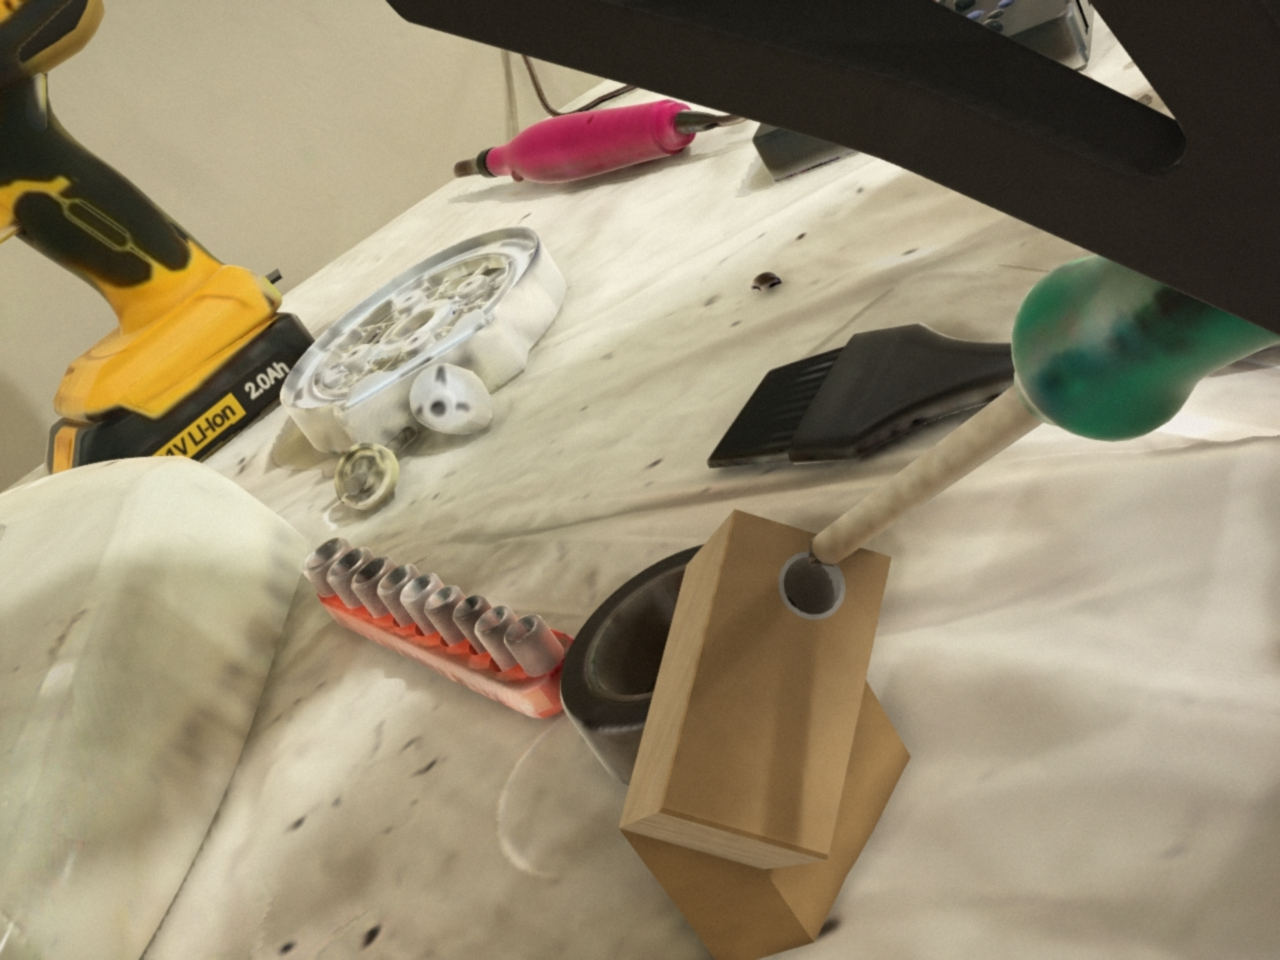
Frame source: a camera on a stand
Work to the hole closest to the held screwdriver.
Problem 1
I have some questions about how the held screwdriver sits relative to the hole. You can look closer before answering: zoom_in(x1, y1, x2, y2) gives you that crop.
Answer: zoom_in(730, 470, 930, 670)
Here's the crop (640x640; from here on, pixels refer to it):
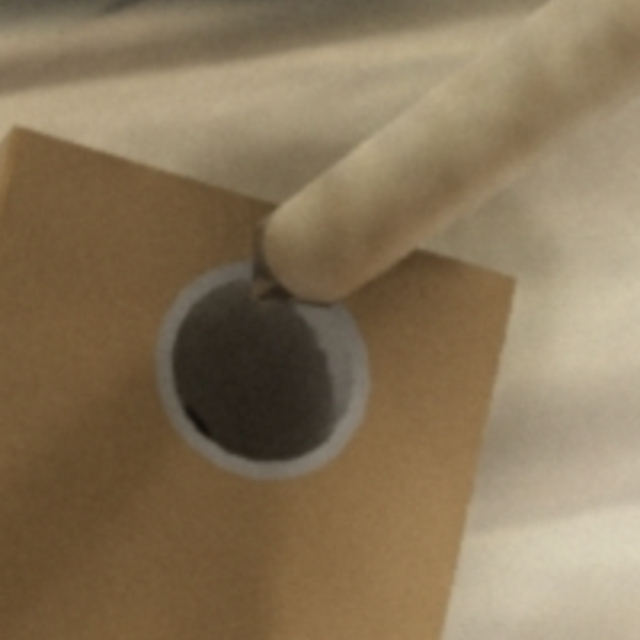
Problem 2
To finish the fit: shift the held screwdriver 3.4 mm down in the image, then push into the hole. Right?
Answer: Not yet. Tilt the held screwdriver's tail end 3 deg left, pivoting on its leading end. Then make that move, and guide it straight in.
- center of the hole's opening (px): (263, 369)
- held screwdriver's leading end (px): (264, 286)
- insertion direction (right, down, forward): [-0.17, 0.28, 0.94]
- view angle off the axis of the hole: 21 deg
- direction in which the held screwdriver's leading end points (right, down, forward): [-0.21, 0.28, 0.94]
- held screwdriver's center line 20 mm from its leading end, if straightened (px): (401, 170)
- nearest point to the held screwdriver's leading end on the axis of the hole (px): (274, 360)
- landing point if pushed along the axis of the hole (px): (253, 295)
